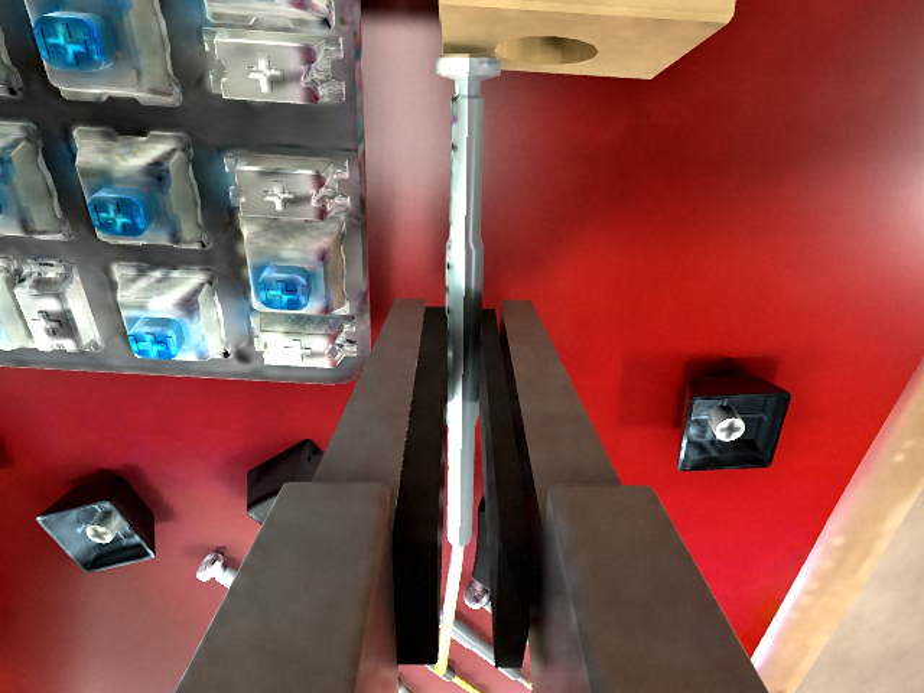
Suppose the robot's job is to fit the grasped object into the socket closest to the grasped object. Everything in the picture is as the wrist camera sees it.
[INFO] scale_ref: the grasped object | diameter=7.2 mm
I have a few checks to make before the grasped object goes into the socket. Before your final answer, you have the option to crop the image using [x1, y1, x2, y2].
[210, 0, 620, 410]
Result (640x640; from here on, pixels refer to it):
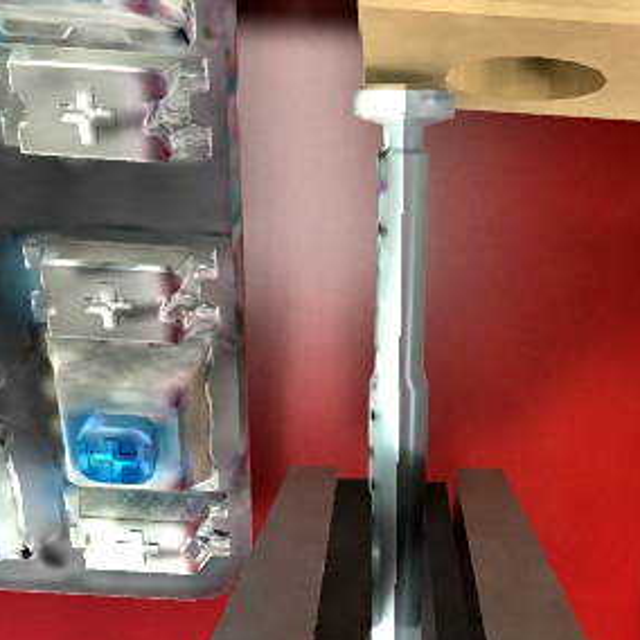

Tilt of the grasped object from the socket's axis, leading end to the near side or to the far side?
near side

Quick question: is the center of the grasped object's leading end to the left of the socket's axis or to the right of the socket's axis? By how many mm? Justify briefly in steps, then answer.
Leading end at (404, 84), socket at (525, 80)
Gap along the axis ≈ 0.7 mm
Pushed straight in, it lands at (405, 74)
Its miss has a component of 120.7 px left
Scale that way ≈ 14.42 px/mm
Offset = 120.7 / 14.42 = 8.4 mm
Final answer: 8.4 mm left

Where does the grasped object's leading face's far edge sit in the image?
(407, 86)

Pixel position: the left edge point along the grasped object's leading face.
(352, 82)

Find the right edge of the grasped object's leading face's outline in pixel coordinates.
(456, 86)

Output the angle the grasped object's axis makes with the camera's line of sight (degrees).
88

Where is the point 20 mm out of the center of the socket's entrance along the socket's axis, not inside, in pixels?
(503, 372)

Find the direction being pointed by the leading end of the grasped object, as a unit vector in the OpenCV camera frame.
[0.03, -0.91, -0.40]

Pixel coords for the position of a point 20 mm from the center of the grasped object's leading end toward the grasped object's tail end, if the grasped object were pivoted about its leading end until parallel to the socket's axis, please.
(388, 375)
